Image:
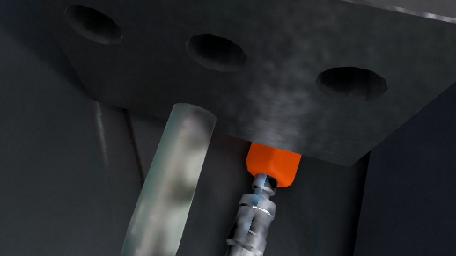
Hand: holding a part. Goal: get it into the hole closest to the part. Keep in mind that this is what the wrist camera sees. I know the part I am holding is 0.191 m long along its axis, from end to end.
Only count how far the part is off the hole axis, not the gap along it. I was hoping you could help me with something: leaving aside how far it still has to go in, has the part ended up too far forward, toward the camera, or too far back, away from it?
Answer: forward
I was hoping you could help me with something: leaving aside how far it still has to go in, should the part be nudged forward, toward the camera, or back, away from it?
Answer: back
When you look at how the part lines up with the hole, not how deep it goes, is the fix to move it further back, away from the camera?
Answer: Yes
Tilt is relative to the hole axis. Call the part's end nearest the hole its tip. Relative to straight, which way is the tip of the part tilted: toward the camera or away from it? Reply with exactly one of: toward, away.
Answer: toward
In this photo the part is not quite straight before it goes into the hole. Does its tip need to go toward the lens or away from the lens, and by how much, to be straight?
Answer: Away from the lens, 5°
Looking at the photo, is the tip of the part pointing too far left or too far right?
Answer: It's pointing too far right.
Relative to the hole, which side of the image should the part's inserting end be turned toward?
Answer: Left
